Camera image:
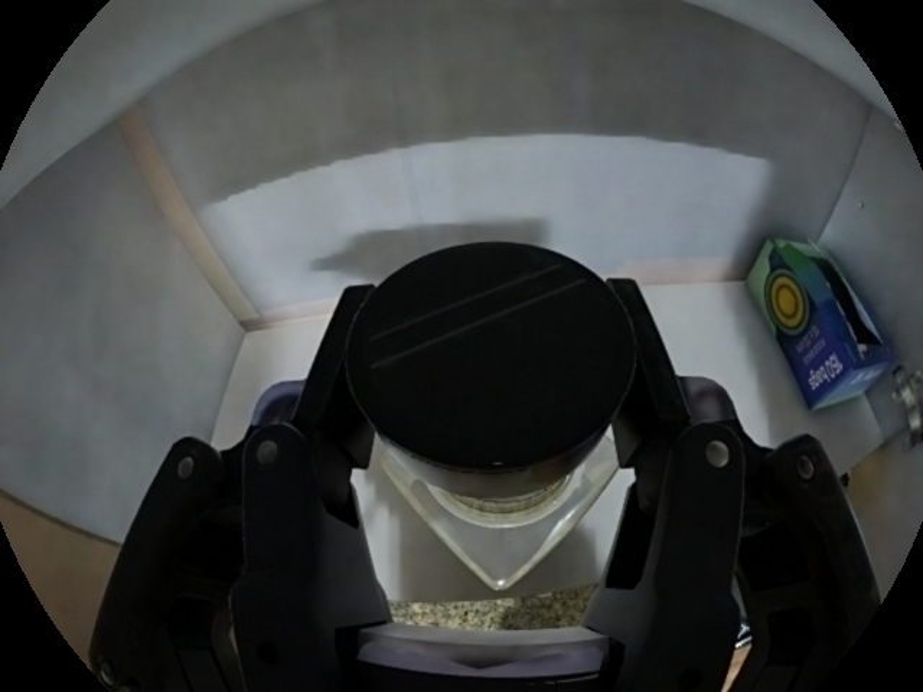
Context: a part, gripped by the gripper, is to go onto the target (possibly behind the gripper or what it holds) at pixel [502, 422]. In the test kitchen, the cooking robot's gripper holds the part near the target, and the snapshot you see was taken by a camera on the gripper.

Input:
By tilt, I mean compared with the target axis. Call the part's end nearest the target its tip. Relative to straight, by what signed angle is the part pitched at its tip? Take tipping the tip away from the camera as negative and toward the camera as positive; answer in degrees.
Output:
+3°
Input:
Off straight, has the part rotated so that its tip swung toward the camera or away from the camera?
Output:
Toward the camera
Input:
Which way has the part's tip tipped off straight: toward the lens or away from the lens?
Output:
Toward the lens, by 3°.
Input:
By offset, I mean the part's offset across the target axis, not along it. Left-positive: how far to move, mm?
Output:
-2.3 mm
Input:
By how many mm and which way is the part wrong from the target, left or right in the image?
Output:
2.3 mm left
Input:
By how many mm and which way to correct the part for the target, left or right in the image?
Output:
2.3 mm right
